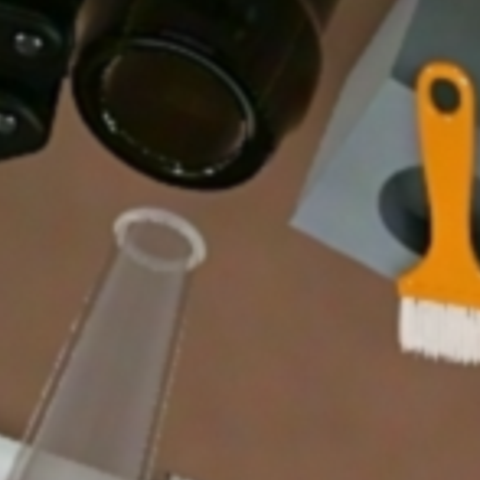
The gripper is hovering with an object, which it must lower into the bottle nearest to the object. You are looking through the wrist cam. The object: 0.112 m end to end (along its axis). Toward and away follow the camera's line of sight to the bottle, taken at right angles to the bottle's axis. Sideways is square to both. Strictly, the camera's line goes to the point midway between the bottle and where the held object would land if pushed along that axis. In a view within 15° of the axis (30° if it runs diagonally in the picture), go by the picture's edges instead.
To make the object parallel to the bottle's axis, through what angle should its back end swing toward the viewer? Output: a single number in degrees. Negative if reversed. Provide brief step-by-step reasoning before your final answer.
If it were straight, the object would be seen about 53° from end-on
It's seen about 54° from end-on
Its back end leans 54 - 53 = 1° away from the viewer, so its leading end points toward the viewer
So: 1

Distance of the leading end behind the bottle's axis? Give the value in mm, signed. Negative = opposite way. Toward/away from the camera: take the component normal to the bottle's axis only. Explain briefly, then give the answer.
Leading end at [161, 236], bottle at [170, 115]
Gap along the axis ≈ 12.2 mm
Pushed straight in, it lands at [191, 171]
Its miss has a component of 40.3 px away from the viewer
Scale that way ≈ 4.82 px/mm
Offset = 40.3 / 4.82 = 8.4 mm
So: 8.4

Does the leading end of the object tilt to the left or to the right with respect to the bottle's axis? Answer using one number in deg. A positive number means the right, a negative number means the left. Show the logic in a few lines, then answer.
Leading end at [161, 236]
30 mm back along its center line: [97, 423]
If it were straight, that would be at [79, 414]
The difference has a component of 20.5 px to the right
At about 8.27 px/mm, that's 20.5 / 8.27 = 2.5 mm
Its back end leans asin(2.5 / 30) = 5° that way, so its leading end points to the left
So: -5
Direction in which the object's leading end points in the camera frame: [0.19, -0.86, 0.48]
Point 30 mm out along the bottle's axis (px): [88, 285]
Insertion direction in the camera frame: [0.26, -0.82, 0.51]
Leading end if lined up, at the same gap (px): [138, 181]
